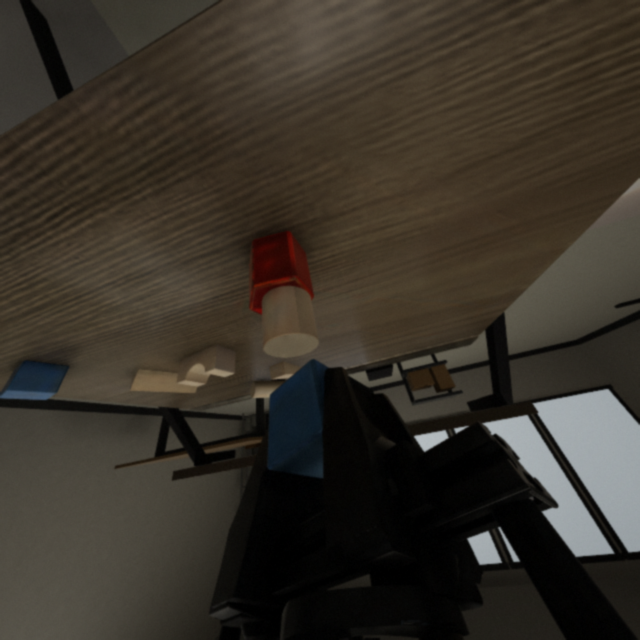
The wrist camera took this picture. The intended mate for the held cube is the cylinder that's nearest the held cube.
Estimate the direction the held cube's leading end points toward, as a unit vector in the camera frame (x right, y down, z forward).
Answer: [-0.17, -0.57, 0.81]
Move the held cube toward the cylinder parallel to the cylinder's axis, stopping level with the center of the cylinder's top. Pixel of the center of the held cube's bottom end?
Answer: (306,345)
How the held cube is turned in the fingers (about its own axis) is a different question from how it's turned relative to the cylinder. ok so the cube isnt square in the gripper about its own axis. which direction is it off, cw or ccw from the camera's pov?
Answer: cw
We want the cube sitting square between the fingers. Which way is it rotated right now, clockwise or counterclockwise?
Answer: Right now it's rotated clockwise, by 6.1°.
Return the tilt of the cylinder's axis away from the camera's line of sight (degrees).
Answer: 66.0
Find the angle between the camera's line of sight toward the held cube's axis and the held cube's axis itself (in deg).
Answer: 53.9
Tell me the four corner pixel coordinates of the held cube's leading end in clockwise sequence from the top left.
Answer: (268,394), (312,356), (354,381), (312,412)
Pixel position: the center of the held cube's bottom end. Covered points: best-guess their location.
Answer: (312,387)
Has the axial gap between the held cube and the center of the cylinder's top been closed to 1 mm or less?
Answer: No
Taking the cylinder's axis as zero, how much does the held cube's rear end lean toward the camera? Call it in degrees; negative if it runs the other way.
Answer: +23.6
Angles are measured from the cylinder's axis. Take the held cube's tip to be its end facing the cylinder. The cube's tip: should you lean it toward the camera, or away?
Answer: toward
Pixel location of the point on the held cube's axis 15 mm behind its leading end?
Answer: (317,418)
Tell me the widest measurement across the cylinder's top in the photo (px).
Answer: 57
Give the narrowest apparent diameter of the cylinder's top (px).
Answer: 23
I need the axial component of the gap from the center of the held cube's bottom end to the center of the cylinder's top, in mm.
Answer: 22
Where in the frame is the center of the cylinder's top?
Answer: (291,347)
